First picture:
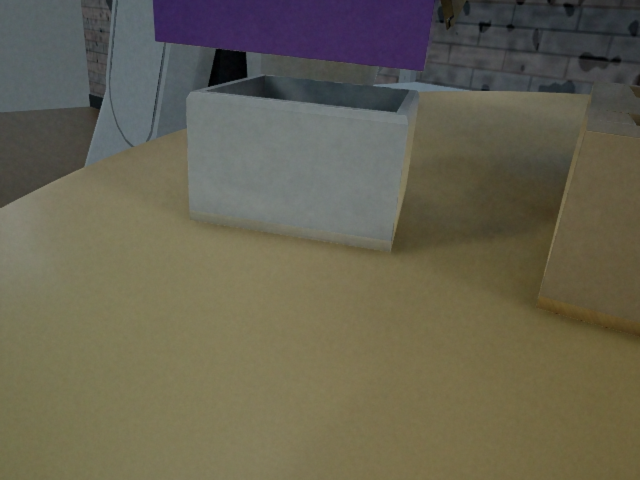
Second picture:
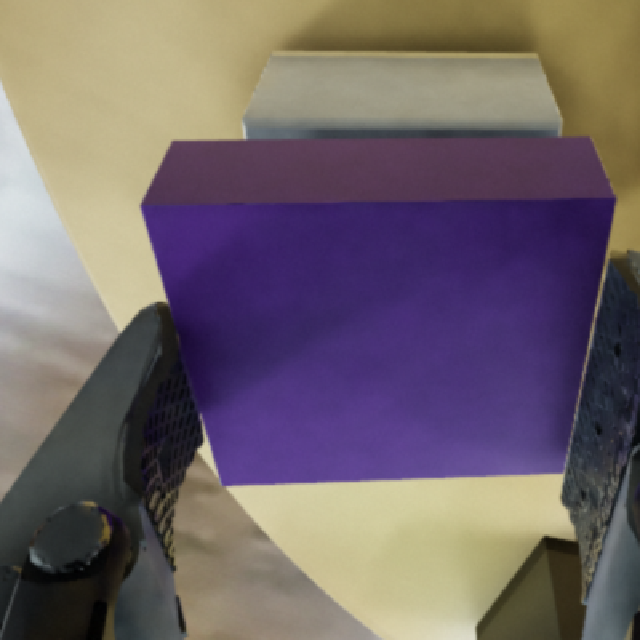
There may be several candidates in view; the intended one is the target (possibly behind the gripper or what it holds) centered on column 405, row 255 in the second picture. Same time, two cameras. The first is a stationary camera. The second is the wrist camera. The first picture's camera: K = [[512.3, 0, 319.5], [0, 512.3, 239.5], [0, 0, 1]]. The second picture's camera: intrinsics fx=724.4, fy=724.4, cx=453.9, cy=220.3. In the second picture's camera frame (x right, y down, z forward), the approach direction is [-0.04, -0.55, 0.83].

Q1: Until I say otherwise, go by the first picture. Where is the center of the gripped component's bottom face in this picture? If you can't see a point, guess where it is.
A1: [314, 44]

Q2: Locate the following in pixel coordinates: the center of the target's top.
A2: [319, 90]

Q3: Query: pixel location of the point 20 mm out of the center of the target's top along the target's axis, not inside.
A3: [324, 18]

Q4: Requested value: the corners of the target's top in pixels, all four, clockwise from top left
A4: [186, 91], [259, 73], [419, 90], [409, 116]

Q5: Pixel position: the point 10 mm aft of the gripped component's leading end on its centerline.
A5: [317, 6]

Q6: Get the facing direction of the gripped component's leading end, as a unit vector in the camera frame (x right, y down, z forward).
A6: [-0.08, 0.89, 0.45]

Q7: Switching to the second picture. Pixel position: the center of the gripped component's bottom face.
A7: [391, 292]

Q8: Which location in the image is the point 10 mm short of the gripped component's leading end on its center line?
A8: [390, 331]

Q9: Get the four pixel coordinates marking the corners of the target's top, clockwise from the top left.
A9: [240, 124], [563, 125], [535, 357], [276, 361]

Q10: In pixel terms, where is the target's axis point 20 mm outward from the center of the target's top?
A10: [404, 321]

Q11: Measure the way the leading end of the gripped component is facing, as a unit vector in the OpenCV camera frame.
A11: [-0.06, -0.60, 0.80]

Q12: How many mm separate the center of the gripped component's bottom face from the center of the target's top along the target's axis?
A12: 13 mm

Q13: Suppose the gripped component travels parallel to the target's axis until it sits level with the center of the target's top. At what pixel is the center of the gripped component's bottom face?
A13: [393, 251]

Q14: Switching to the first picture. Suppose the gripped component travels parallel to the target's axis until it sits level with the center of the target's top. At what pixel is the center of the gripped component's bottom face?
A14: [311, 89]

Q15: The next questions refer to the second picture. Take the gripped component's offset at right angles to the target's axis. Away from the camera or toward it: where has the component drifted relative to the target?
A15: Toward it

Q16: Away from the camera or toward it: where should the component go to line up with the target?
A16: Away from it

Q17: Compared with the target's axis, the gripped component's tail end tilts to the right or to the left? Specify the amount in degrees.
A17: 1 deg right

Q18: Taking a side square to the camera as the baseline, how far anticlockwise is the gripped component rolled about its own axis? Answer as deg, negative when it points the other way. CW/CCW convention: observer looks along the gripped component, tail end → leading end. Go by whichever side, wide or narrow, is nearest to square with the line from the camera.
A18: +2

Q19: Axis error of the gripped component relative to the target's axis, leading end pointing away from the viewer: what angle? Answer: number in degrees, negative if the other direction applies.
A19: -3

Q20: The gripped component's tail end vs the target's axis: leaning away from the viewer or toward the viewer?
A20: away

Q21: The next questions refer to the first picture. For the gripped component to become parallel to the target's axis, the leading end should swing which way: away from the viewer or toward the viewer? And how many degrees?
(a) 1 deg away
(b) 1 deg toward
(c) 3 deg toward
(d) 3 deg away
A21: c

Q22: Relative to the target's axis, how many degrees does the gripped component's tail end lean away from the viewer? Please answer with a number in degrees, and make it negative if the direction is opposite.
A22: -3

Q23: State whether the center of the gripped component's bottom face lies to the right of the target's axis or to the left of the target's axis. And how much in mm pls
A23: 2 mm left

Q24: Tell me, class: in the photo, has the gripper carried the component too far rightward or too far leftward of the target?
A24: It has carried it too far leftward.
